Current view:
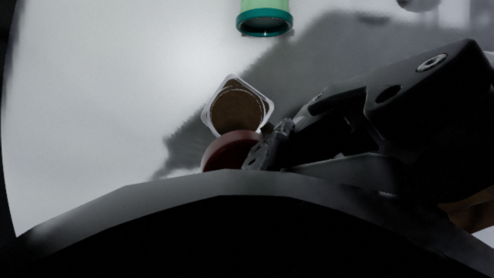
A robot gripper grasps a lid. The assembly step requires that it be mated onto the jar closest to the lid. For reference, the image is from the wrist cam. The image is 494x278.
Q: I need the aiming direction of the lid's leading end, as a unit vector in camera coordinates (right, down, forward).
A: [-0.18, -0.36, 0.92]
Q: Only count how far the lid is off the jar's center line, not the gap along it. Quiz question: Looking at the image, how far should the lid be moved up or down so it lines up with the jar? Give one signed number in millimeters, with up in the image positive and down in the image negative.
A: +26.0 mm
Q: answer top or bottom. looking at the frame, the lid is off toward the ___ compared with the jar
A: bottom
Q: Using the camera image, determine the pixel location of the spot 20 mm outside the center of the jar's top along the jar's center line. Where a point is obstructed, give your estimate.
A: (235, 119)
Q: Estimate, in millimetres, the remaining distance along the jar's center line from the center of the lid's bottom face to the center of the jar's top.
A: Unclear when looking along the axis: about 14 to 32 mm. A side view would help.
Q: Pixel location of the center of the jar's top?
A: (236, 115)
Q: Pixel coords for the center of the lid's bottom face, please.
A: (240, 166)
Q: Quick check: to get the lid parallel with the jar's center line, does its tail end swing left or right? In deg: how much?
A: Unclear from this view: somewhere between 24 deg left and 6 deg right. A closer look or another angle would help.
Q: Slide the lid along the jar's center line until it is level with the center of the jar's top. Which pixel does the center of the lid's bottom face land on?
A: (240, 155)
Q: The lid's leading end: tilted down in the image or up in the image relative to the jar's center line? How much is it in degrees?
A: Hard to tell from this view: somewhere between 17 deg up and 13 deg down. I'd look again from closer, or from another side.
